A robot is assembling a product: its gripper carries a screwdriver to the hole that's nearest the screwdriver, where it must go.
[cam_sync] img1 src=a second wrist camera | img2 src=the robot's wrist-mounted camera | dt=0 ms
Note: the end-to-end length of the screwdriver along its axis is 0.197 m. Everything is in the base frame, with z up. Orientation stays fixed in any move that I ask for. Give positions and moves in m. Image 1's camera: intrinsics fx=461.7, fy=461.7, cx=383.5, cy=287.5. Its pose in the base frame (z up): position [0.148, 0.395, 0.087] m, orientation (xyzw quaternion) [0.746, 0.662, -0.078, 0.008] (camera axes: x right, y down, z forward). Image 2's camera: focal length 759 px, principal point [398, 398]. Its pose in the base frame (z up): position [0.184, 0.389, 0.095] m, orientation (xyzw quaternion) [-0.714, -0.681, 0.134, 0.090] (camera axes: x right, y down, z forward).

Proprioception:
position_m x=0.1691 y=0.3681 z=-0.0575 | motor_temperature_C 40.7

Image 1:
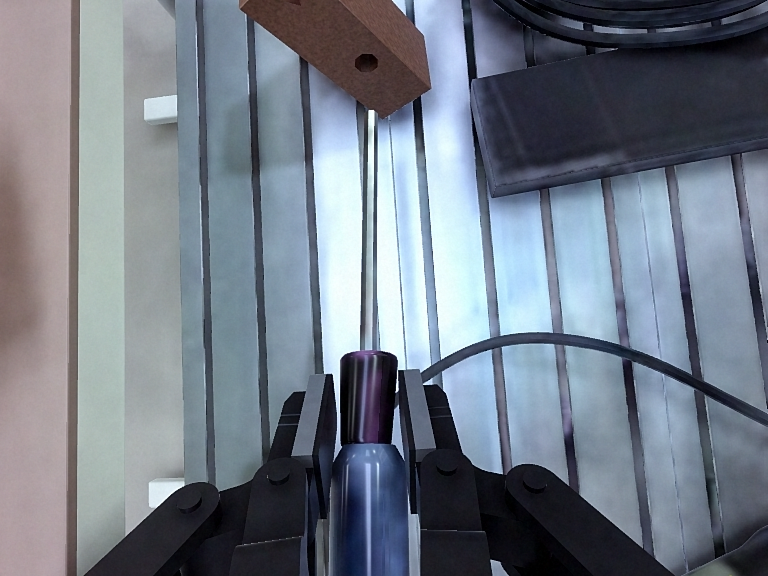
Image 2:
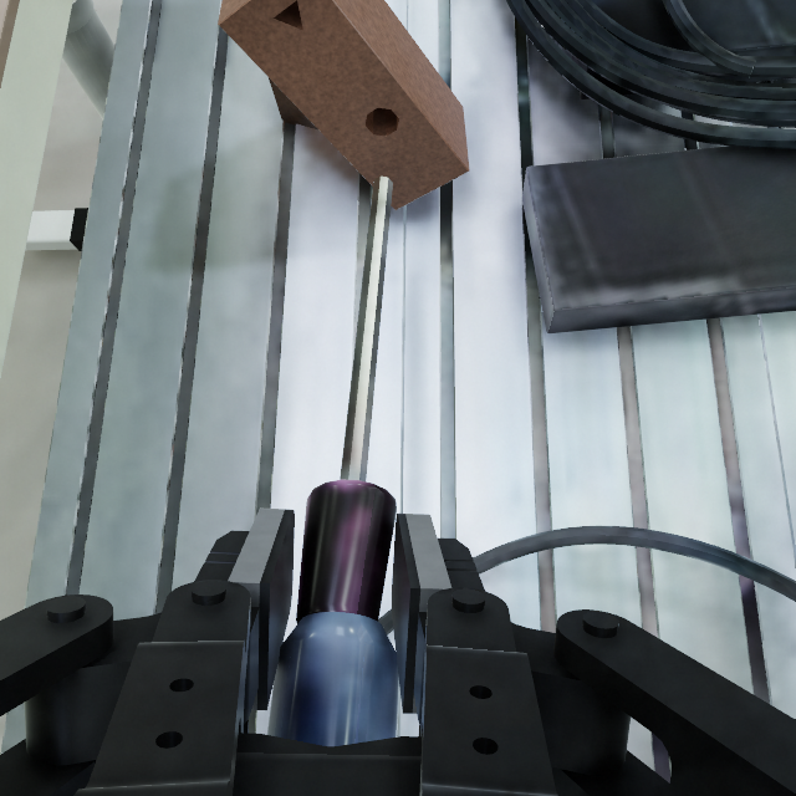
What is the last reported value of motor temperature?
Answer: 40.7 C
